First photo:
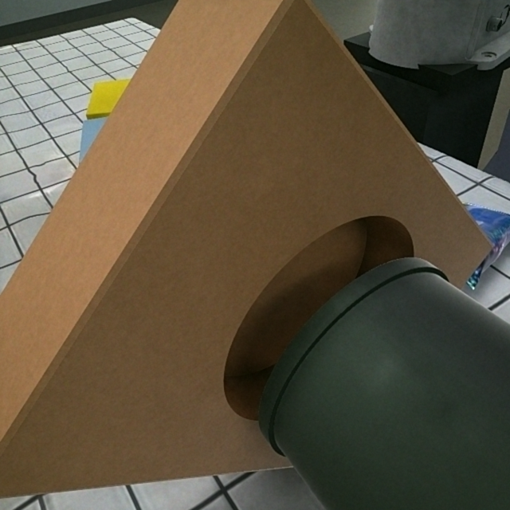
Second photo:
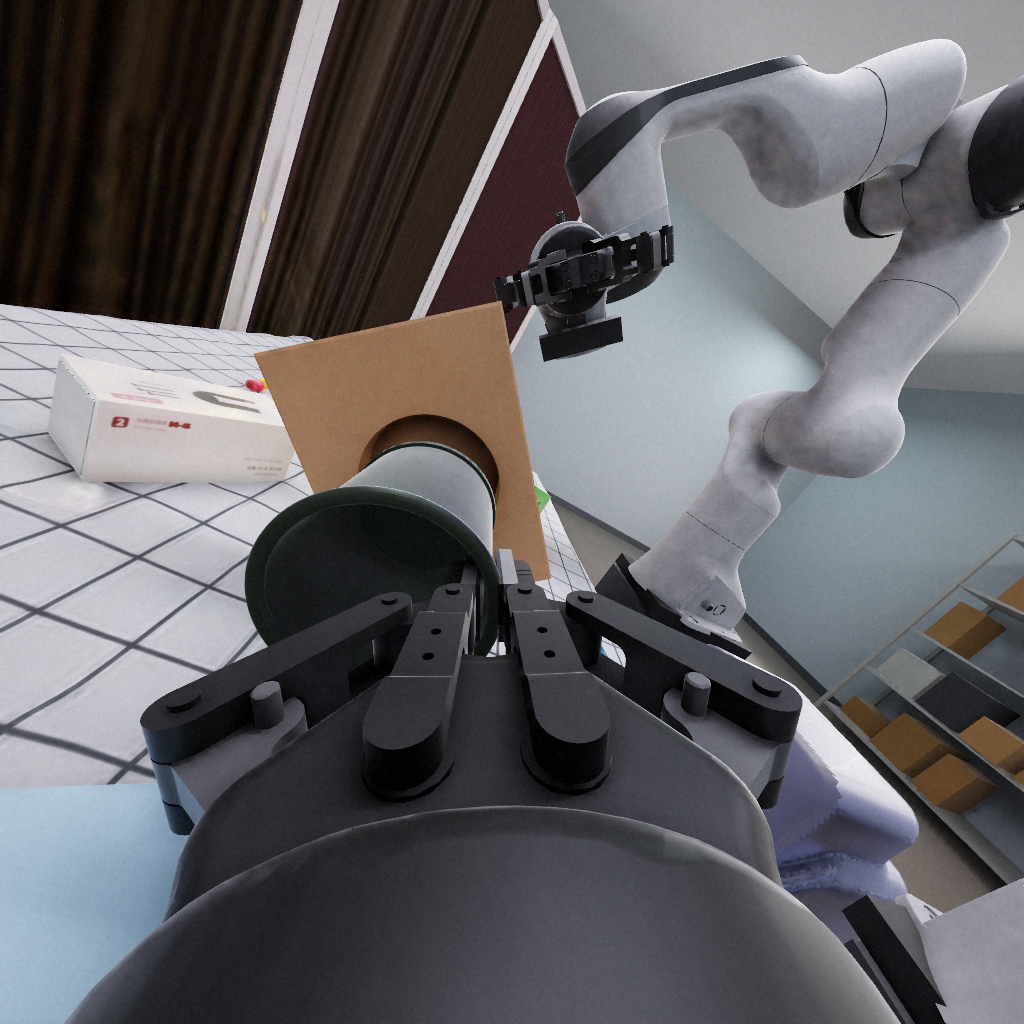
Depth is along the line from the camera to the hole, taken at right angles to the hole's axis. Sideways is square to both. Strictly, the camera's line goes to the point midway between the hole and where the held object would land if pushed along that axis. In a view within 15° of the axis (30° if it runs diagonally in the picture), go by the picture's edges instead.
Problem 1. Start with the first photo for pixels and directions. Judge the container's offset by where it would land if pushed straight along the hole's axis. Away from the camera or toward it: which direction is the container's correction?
Toward the camera.

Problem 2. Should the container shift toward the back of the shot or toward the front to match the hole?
Toward the front

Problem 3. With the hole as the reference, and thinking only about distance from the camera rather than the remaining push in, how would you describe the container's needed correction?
Closer to the camera

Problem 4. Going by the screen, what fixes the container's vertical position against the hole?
Bring it higher
